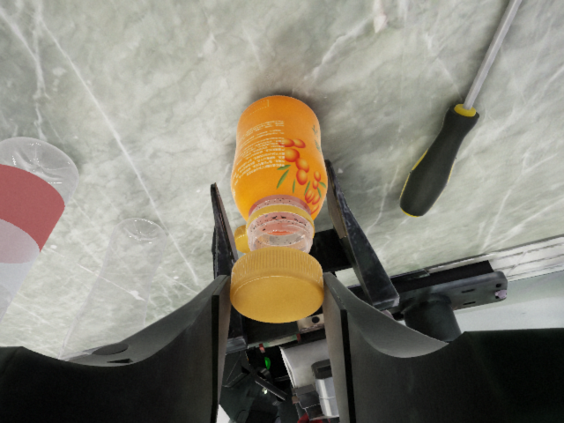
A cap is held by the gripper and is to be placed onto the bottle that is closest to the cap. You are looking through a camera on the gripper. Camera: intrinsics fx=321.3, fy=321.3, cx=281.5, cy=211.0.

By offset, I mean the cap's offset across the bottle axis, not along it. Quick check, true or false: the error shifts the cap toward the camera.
True

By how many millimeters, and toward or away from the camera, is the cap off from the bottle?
22.9 mm toward the camera.

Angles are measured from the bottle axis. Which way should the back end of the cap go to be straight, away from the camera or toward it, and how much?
Away from the camera, 5 degrees.

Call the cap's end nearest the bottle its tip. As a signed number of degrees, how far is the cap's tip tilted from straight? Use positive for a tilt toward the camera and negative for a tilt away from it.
-5°

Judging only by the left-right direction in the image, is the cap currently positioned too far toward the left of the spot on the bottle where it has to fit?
Yes

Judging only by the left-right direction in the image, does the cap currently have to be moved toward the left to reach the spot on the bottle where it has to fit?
No

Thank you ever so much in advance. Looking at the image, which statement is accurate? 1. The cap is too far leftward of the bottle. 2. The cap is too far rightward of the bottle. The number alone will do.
1
